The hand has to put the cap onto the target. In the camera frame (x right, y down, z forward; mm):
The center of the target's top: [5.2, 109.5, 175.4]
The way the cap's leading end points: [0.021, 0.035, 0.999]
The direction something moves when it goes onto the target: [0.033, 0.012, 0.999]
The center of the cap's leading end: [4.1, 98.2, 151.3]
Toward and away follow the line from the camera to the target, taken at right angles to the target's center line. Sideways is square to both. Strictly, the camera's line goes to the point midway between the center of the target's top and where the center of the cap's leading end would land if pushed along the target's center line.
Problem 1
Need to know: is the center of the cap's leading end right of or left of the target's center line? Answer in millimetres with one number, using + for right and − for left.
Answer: -0.4
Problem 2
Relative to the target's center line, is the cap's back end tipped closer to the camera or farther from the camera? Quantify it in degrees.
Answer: closer, 1 degree
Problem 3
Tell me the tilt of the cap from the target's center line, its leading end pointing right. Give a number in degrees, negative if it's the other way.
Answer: -1
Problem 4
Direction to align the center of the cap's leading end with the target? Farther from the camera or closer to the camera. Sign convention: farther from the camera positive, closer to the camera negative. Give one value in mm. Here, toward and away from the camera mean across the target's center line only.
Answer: 11.0
